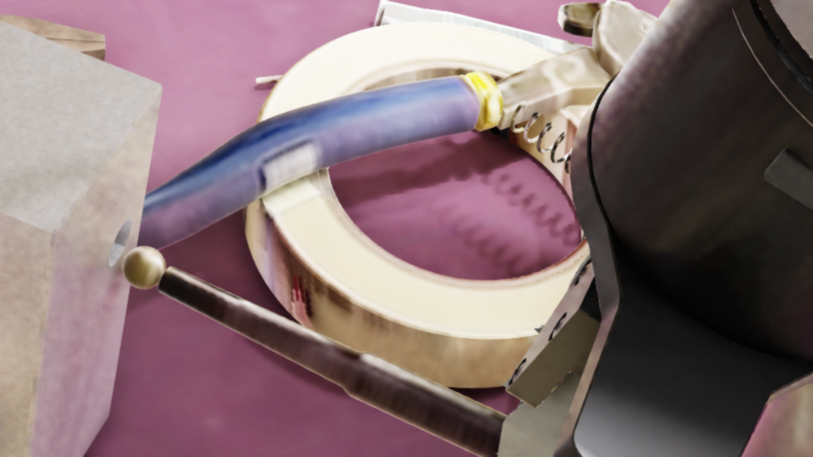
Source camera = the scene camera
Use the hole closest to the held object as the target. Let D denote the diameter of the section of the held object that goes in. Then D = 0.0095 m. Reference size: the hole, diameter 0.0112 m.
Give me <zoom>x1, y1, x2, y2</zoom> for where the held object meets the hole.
<zoom>90, 180, 270, 360</zoom>
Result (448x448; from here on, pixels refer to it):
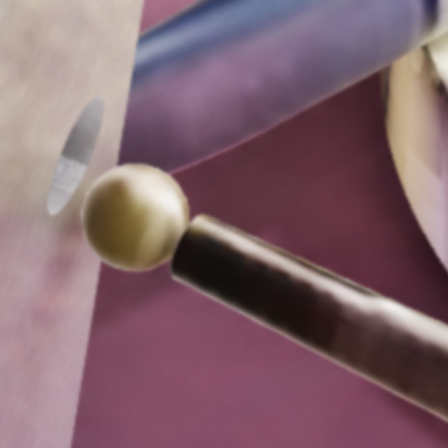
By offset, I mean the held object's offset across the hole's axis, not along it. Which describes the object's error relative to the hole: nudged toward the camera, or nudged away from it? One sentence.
It's nudged away from the camera.
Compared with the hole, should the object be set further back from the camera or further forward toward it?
Further forward
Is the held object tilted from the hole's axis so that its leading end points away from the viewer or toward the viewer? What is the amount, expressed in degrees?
1.1° away
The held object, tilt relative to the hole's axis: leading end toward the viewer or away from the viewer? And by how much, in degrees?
1.1° away
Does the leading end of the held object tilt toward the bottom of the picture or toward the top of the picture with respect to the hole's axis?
up
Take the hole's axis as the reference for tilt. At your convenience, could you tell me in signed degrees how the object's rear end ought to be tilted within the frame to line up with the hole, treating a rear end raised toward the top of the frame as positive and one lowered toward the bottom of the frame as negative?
+3.4°
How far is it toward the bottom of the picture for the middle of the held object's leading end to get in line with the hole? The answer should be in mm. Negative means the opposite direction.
-2.8
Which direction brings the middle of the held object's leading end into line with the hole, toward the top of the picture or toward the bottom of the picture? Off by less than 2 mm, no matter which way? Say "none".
up
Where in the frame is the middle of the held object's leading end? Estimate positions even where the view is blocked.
(88, 195)
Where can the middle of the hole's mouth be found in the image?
(76, 155)
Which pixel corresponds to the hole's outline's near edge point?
(62, 149)
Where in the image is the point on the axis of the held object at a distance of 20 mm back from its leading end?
(287, 290)
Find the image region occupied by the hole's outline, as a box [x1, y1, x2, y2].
[47, 95, 104, 215]
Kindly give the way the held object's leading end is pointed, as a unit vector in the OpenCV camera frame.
[-0.90, -0.42, 0.13]
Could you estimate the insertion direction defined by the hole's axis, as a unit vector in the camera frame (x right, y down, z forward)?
[-0.92, -0.37, 0.11]
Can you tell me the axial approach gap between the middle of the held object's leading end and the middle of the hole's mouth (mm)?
0.1
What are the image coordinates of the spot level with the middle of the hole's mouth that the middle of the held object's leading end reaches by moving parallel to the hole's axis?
(86, 194)
